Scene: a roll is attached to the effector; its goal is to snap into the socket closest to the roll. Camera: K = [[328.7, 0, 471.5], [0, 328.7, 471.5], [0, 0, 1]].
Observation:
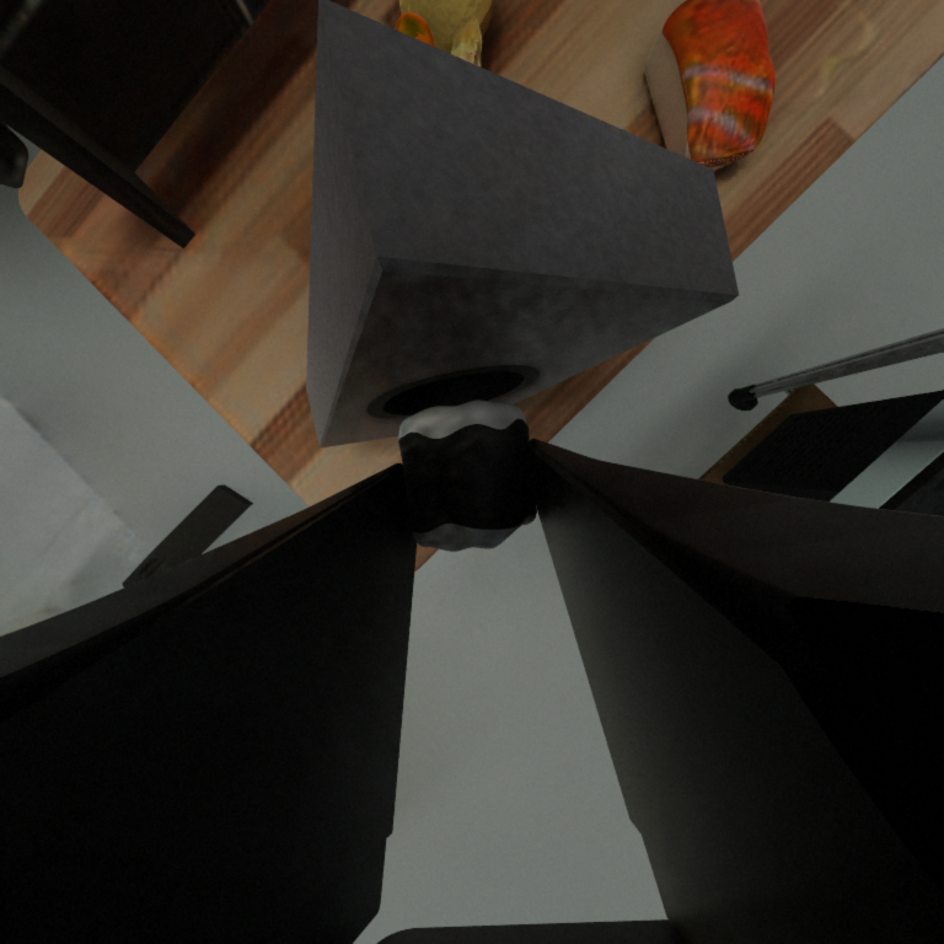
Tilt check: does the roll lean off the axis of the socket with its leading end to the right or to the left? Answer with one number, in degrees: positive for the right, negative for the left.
6
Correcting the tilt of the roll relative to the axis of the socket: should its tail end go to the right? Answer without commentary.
Yes
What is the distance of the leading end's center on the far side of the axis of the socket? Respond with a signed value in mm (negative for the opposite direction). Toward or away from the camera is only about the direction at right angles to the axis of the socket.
-0.8
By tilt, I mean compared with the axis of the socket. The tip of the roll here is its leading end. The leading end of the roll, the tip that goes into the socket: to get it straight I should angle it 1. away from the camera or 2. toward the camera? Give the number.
2
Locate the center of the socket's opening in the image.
(453, 396)
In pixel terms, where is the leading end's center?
(460, 414)
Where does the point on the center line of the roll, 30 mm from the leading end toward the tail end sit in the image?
(473, 527)
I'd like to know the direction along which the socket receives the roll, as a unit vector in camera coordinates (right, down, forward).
[-0.22, -0.98, -0.02]
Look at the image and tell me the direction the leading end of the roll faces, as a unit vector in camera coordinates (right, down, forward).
[-0.12, -0.99, 0.08]
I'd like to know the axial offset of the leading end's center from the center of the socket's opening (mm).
5.3 mm
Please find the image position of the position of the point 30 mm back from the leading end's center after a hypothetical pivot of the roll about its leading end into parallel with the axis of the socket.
(484, 524)
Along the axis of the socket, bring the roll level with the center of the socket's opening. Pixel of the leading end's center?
(455, 395)
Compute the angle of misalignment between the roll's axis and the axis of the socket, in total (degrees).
8°
